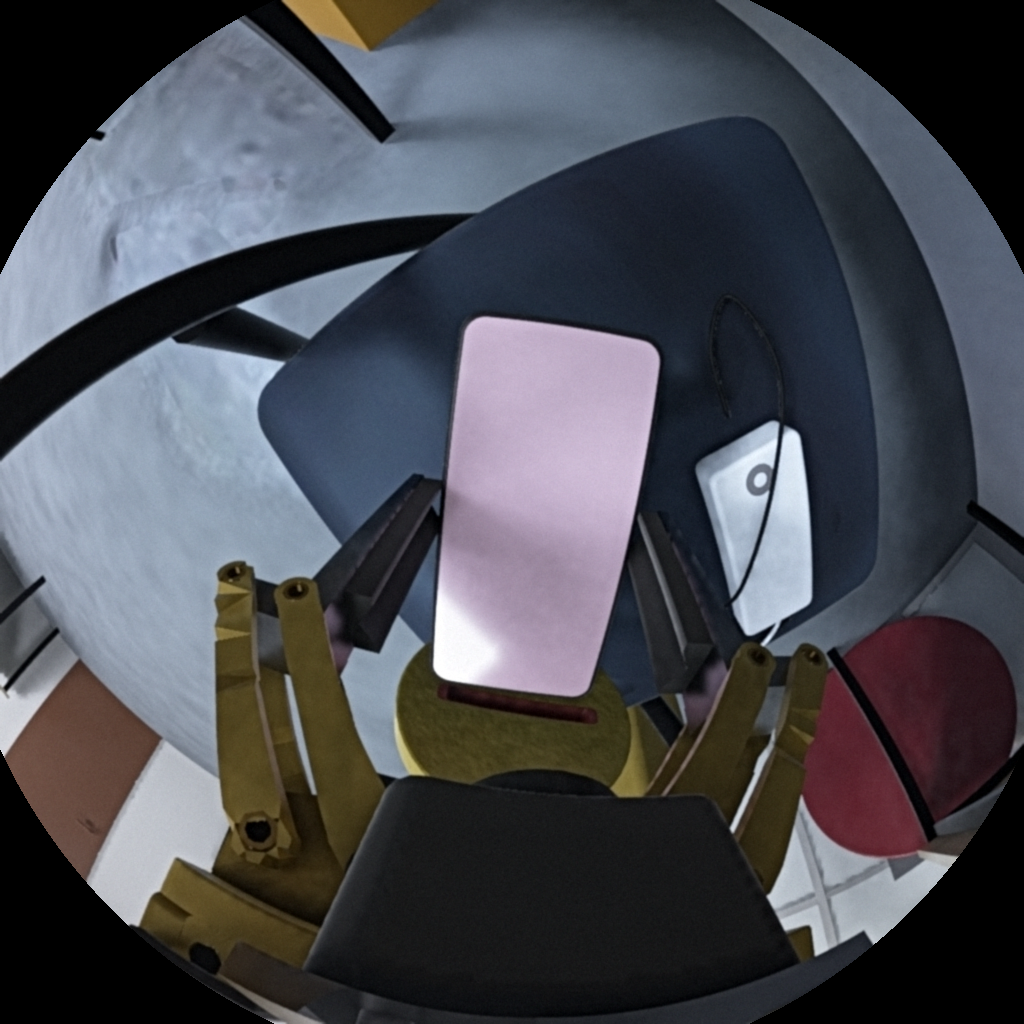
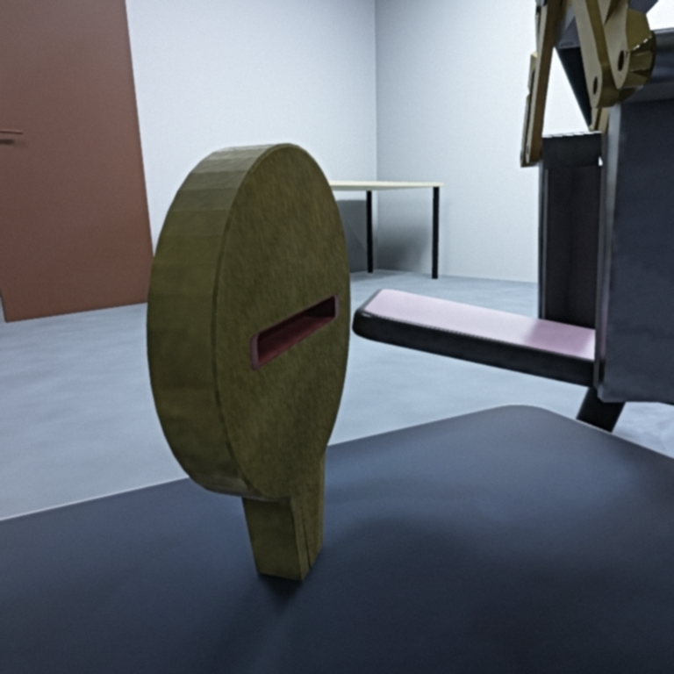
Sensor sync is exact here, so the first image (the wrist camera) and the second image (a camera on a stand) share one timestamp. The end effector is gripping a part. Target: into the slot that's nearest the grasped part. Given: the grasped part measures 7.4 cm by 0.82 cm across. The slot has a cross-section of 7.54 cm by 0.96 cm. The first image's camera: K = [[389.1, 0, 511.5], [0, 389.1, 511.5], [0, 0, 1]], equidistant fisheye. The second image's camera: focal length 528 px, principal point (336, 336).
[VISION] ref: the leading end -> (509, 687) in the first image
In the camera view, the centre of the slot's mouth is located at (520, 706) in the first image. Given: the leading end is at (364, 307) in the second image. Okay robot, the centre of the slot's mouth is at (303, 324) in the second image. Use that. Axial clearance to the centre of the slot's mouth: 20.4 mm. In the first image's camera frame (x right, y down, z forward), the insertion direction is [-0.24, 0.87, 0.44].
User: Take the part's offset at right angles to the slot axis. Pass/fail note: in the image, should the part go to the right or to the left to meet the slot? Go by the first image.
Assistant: To the right
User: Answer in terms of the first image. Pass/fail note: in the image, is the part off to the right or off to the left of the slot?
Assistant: Off to the left
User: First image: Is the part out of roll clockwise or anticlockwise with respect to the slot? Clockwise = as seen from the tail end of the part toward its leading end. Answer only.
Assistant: Clockwise
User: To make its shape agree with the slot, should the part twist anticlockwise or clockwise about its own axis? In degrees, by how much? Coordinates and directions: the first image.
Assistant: Anticlockwise, 3°
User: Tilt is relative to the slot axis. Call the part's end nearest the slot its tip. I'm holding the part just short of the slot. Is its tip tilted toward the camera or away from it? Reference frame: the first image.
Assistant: Toward the camera.
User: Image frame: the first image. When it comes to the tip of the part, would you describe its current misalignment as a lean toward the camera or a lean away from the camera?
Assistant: Toward
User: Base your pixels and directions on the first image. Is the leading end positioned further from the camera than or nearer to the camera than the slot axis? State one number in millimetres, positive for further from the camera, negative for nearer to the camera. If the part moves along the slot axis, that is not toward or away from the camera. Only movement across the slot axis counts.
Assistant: -7.8
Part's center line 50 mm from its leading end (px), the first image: (525, 594)
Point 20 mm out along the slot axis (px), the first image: (531, 683)
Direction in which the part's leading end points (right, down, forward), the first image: [-0.13, 0.96, 0.26]
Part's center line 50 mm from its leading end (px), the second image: (502, 335)
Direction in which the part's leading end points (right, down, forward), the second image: [-0.97, -0.21, 0.14]
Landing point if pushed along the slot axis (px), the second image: (312, 305)
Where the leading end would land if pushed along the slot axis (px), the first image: (499, 711)
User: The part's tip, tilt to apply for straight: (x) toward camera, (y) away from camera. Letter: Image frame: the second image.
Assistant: y
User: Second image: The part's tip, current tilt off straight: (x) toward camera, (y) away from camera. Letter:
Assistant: x
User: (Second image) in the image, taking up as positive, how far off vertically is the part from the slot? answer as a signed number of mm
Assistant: +7.1 mm
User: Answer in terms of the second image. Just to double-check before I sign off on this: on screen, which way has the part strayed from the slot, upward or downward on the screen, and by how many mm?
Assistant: Upward, 7.1 mm
